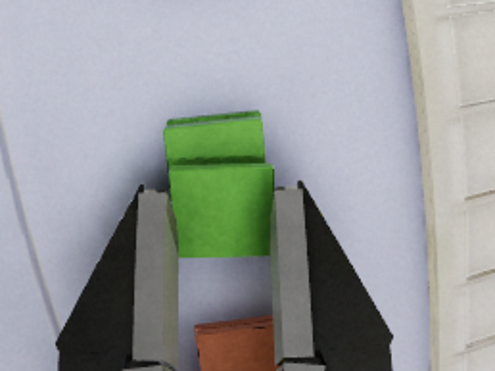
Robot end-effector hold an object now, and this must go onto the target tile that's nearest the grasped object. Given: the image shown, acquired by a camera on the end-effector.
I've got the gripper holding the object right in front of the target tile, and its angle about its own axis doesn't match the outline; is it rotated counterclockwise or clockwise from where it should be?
It's rotated 3.5° clockwise from where it should be.
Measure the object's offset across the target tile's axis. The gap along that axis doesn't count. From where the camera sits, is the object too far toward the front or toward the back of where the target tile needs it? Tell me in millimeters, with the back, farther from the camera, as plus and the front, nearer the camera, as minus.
+8.6 mm
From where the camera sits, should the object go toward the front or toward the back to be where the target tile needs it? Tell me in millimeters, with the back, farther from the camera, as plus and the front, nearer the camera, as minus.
-8.6 mm
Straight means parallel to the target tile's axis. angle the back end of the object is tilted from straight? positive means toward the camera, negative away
-6.4°
